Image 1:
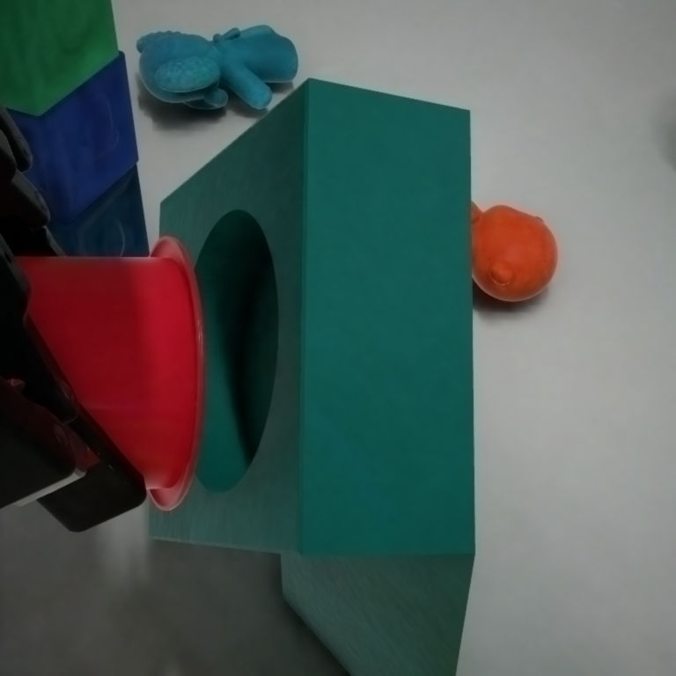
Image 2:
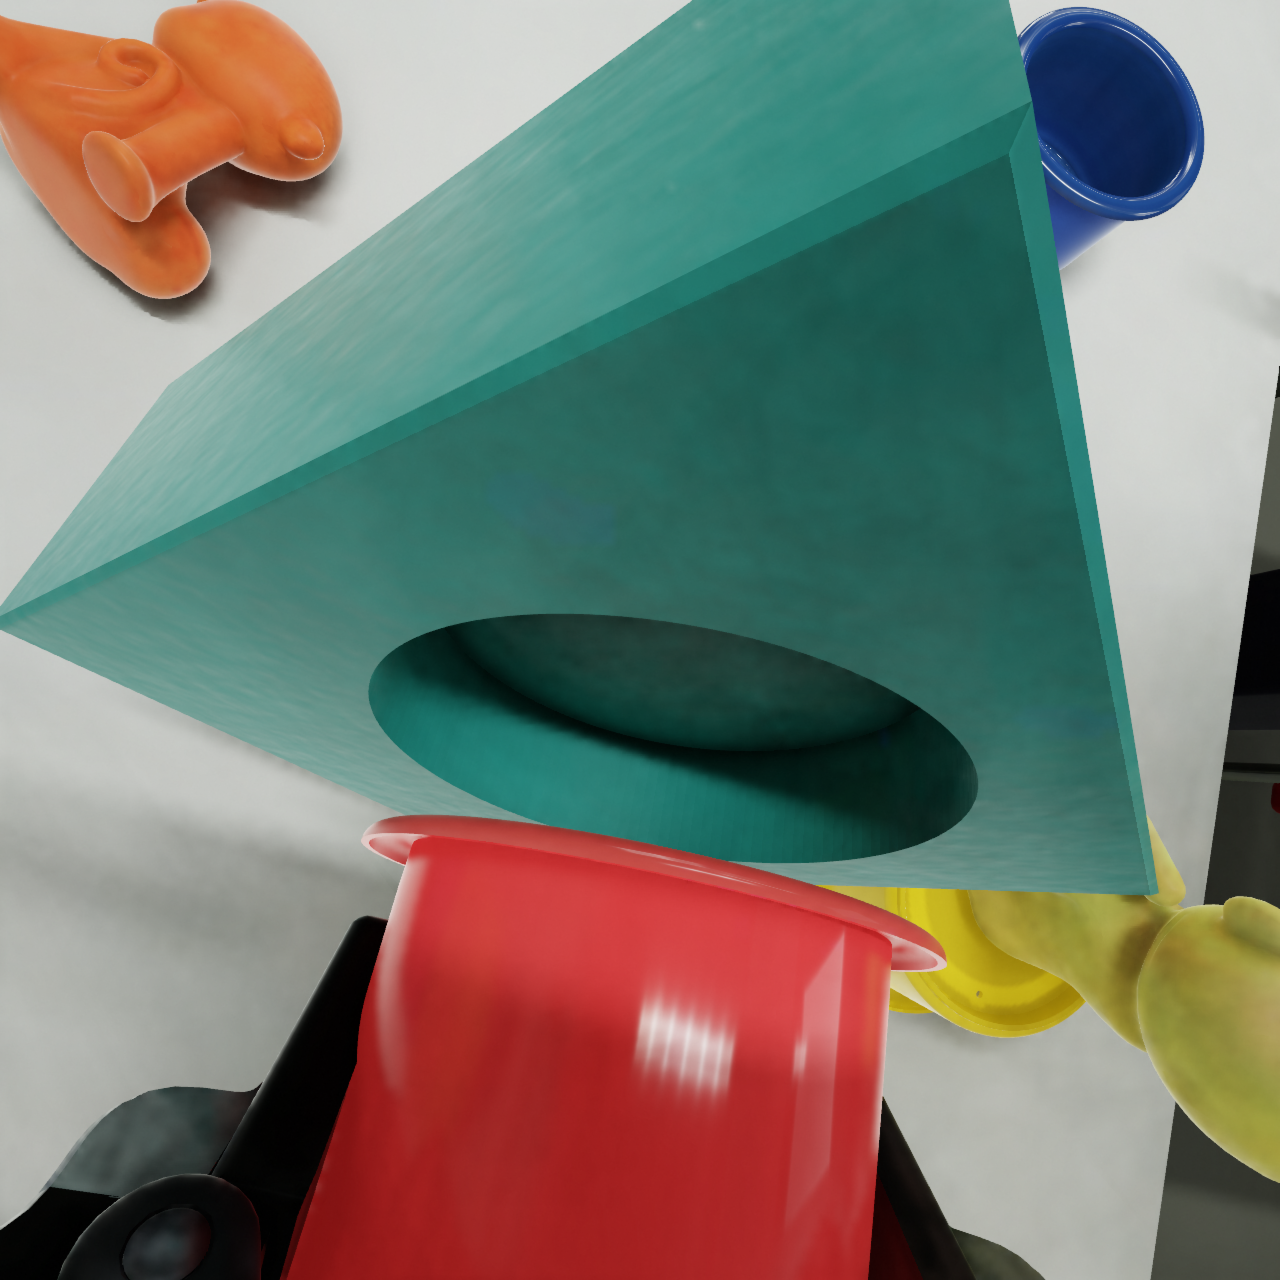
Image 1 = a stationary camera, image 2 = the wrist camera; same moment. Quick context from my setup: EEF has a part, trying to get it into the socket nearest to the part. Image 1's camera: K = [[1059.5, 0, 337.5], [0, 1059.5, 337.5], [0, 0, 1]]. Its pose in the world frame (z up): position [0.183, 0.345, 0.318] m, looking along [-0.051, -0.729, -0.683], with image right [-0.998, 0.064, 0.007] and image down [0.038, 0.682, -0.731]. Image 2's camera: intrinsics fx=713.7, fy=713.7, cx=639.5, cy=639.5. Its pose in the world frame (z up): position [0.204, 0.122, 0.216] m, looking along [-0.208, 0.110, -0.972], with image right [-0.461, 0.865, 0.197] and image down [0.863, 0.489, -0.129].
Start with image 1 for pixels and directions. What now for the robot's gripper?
Tilt the part's rear end 3.7 degrees up in the image and 3.6 degrees towards the camera, pivoting on its leading end. Shift the part 6.6 mm up in the image and 2.3 mm towards the camera. Then slide it straight in.
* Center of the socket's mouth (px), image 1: (222, 350)
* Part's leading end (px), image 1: (172, 372)
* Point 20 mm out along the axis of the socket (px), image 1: (148, 345)
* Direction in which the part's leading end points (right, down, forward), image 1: [0.92, 0.01, 0.38]
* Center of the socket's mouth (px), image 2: (659, 776)
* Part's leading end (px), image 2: (647, 888)
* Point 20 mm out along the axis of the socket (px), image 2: (631, 941)
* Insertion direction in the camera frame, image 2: [0.17, -0.85, 0.51]
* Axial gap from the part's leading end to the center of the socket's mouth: 12.5 mm
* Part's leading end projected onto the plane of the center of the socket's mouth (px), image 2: (662, 795)
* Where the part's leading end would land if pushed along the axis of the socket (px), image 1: (217, 375)
